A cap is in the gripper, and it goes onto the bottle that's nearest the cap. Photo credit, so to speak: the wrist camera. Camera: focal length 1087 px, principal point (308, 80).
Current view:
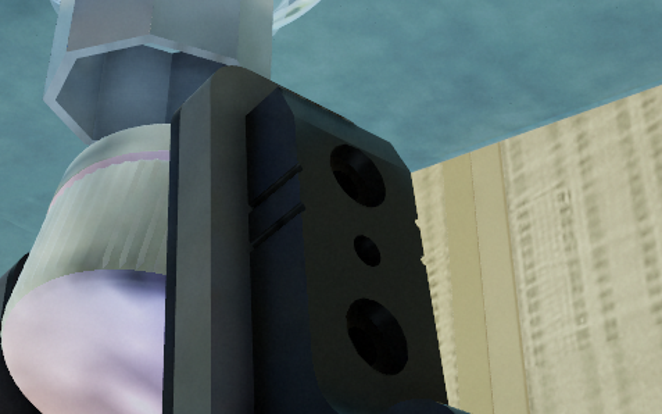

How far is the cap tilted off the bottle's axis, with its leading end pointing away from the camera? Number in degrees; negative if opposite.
15
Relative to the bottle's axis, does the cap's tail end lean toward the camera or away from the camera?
toward
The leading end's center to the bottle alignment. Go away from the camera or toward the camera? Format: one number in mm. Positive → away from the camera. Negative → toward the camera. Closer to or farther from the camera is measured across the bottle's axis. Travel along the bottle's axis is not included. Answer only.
-0.6
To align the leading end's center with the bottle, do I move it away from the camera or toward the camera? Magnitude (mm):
toward, 0.6 mm
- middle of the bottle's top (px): (156, 104)
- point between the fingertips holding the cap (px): (173, 254)
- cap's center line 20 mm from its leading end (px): (152, 379)
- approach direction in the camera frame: [0.01, -0.81, 0.59]
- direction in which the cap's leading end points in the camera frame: [0.14, -0.61, 0.78]
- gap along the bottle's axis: 16.4 mm
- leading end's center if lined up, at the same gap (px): (142, 226)
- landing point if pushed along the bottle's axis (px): (207, 111)
